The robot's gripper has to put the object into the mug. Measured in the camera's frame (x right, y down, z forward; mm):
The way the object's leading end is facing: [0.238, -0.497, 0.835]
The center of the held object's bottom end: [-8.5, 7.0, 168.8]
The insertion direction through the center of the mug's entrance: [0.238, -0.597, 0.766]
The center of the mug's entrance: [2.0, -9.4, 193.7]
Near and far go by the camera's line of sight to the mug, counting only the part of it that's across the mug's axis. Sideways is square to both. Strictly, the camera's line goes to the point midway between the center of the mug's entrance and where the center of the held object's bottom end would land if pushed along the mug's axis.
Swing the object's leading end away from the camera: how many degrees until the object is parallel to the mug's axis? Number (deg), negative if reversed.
-7

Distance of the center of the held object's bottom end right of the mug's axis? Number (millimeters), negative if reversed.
-3.8

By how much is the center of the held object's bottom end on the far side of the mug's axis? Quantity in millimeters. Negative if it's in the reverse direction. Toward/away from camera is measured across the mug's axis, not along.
-1.2

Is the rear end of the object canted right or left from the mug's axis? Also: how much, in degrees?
Left, 2°
